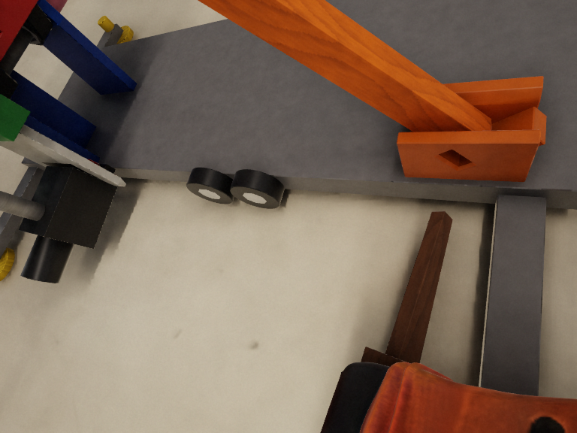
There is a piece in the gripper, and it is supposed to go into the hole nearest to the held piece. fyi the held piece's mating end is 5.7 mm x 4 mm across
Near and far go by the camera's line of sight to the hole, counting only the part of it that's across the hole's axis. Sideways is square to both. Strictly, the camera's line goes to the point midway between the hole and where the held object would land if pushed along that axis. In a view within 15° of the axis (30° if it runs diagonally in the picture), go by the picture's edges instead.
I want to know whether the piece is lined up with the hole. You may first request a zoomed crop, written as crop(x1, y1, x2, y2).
crop(340, 110, 570, 340)
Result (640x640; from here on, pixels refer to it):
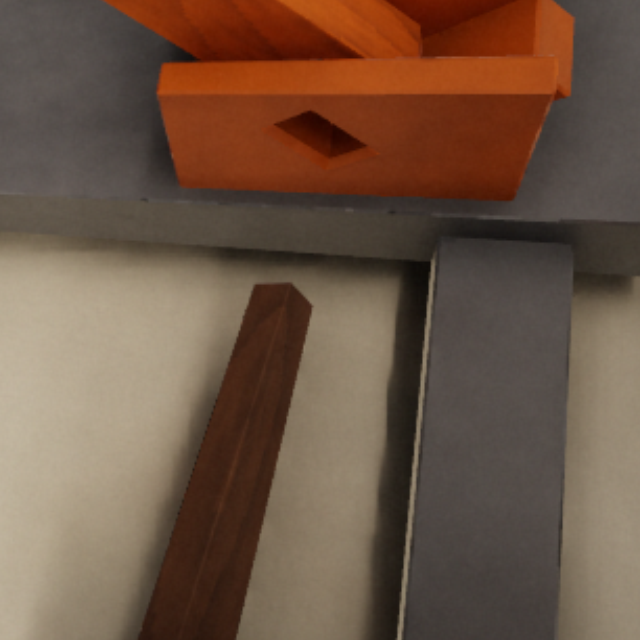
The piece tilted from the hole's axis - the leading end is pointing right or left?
Right
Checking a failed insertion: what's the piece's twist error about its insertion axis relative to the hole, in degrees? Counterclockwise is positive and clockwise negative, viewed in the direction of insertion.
-13°
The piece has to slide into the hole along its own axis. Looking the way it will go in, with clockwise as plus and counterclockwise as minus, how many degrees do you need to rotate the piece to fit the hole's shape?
-13°
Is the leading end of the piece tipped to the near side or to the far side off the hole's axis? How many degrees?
Far side, 4°
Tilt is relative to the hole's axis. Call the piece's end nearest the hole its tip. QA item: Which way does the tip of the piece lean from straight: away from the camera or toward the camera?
The tip leans 4° away from the camera.
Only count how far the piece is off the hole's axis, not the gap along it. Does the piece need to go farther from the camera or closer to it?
Closer to the camera, by 1.6 mm.
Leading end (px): x=284, y=293
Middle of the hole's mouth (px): x=318, y=140
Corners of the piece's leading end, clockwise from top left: x=252, y=281, x=292, y=280, x=315, y=305, x=276, y=305
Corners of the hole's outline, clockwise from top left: x=268, y=130, x=309, y=114, x=370, y=150, x=327, y=164
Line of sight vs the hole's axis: 60°
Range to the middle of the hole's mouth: 10.6 cm
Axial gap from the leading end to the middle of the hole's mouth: 16.3 mm
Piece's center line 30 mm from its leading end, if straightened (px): x=245, y=603
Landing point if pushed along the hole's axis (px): x=302, y=147
